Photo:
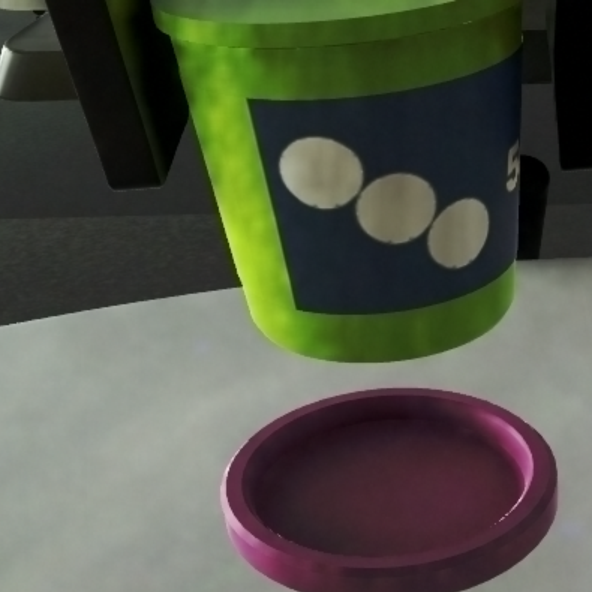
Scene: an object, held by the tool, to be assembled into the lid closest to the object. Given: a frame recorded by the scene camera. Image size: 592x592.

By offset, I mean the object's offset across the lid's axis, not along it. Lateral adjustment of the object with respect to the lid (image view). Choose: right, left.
Left
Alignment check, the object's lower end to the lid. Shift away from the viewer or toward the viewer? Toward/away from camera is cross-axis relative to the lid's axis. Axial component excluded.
toward
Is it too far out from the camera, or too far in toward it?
Too far out from the camera, 3.8 mm.
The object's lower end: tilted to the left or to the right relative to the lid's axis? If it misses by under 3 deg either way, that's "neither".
neither
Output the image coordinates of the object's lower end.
[382, 303]
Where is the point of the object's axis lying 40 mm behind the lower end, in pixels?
[358, 24]
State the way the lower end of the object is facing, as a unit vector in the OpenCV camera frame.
[0.10, 0.87, 0.49]
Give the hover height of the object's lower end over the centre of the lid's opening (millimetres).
26.1 mm
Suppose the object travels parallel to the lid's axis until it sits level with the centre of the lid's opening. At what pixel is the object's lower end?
[395, 452]
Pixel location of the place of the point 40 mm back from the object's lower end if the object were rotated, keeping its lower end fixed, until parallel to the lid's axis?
[357, 25]
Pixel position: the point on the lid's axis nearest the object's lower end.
[372, 317]
